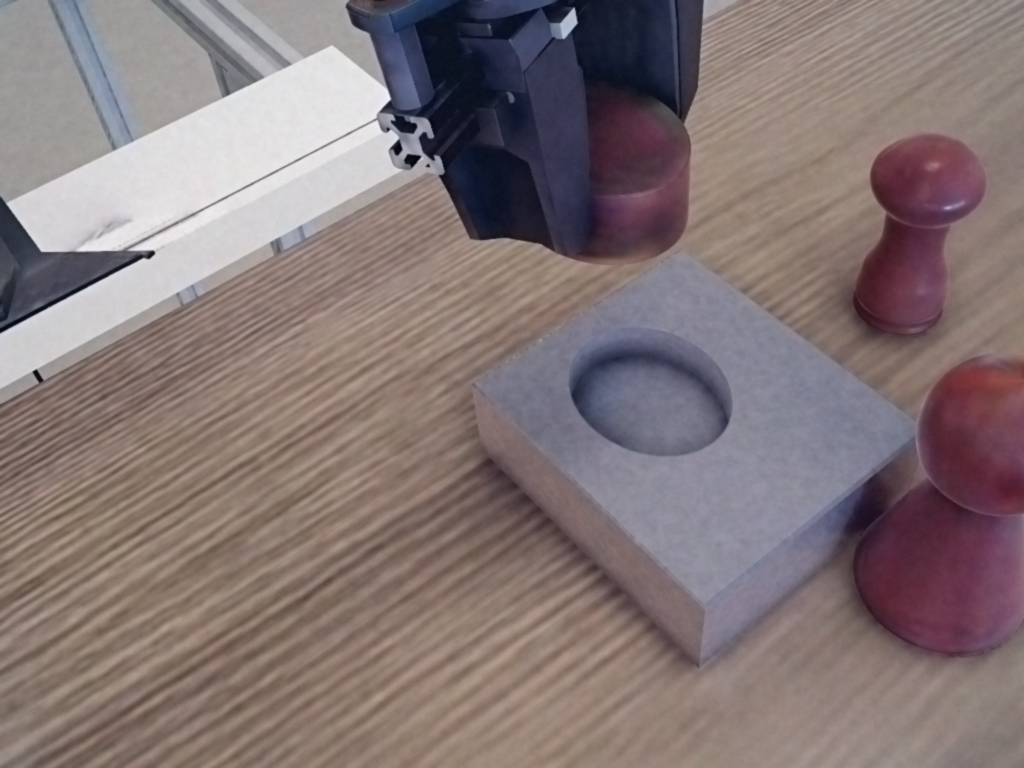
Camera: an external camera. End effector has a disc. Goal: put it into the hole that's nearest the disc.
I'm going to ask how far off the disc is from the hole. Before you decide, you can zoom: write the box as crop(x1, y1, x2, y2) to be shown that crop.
crop(400, 0, 860, 460)
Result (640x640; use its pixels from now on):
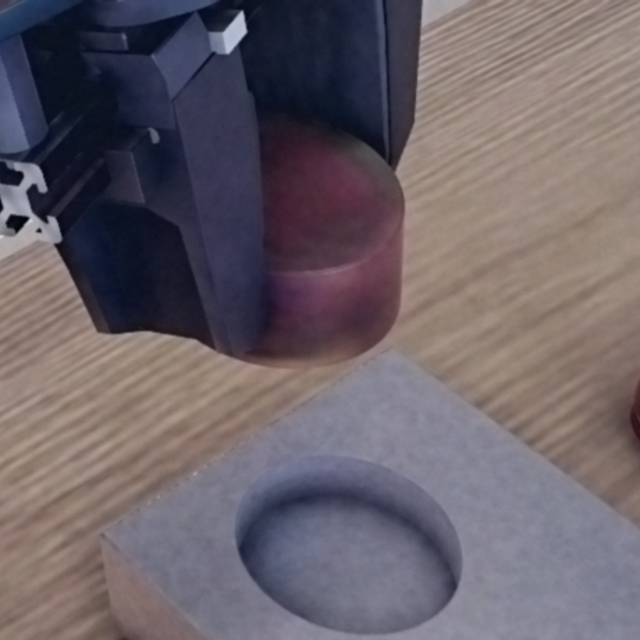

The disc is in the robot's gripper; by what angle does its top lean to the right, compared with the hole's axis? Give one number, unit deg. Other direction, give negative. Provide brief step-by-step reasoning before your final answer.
Lower end at (276, 285)
10 mm back along its center line: (275, 232)
If it were straight, that would be at (275, 233)
The difference has a component of 0.4 px to the right
At about 6.9 px/mm, that's 0.4 / 6.9 = 0.1 mm
Its top leans asin(0.1 / 10) = 1° that way, so its lower end points to the left
Final answer: 1

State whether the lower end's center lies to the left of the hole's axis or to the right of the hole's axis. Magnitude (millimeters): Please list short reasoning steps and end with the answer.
Lower end at (276, 285), hole at (346, 540)
Gap along the axis ≈ 55.0 mm
Pushed straight in, it lands at (282, 521)
Its miss has a component of 64.8 px to the left
Scale that way ≈ 5.72 px/mm
Offset = 64.8 / 5.72 = 11.3 mm
Final answer: Left, 11.3 mm

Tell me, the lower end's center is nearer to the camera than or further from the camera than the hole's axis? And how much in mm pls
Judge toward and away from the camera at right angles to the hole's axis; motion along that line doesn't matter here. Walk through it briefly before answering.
Lower end at (276, 285), hole at (346, 540)
Gap along the axis ≈ 55.0 mm
Pushed straight in, it lands at (282, 521)
Its miss has a component of 19.2 px further from the camera
Scale that way ≈ 4.38 px/mm
Offset = 19.2 / 4.38 = 4.4 mm
Final answer: Further, 4.4 mm

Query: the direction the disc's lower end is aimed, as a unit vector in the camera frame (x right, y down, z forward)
[0.07, 0.65, 0.75]

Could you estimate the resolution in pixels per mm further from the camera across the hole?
4.4

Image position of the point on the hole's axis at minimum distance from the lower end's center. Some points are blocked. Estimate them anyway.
(352, 304)
